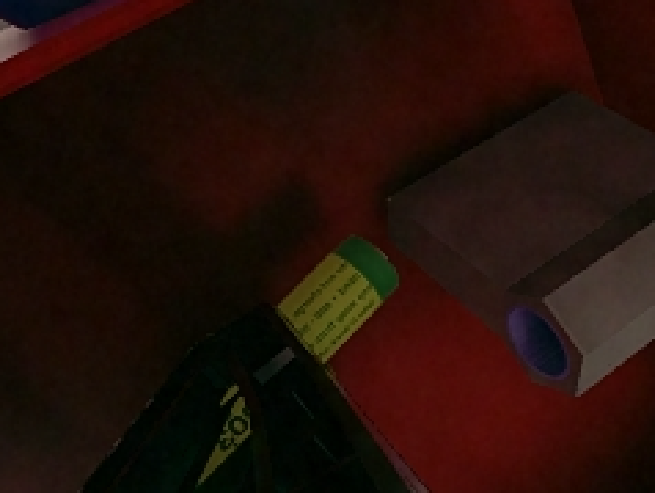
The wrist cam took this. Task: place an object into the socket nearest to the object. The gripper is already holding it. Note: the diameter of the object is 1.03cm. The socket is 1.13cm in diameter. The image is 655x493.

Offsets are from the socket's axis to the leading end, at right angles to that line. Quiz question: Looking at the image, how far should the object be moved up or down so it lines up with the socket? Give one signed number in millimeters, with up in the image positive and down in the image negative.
-23.2 mm

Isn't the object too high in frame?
Yes

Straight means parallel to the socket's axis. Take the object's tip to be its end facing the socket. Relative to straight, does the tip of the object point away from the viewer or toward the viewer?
toward

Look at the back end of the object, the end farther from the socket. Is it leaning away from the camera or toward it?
Away

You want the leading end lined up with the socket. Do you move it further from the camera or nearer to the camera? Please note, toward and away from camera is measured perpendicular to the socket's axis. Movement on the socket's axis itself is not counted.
Nearer

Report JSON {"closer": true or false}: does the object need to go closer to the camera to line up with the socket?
{"closer": true}

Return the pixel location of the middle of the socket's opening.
[537, 342]

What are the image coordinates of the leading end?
[380, 253]

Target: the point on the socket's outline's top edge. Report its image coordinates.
[514, 309]

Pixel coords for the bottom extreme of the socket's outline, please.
[559, 375]

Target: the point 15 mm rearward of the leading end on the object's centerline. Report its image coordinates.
[308, 326]

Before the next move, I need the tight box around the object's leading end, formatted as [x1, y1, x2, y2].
[354, 228, 406, 278]

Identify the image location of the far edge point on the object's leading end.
[373, 260]

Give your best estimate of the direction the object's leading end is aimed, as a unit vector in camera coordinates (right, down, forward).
[0.68, -0.69, 0.22]

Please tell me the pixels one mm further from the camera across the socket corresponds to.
3.5

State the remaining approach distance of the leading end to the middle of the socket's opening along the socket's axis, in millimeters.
11.4 mm

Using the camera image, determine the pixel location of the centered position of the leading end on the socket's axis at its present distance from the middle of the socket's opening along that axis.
[479, 384]

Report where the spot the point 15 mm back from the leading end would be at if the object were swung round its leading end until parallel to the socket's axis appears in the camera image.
[296, 304]
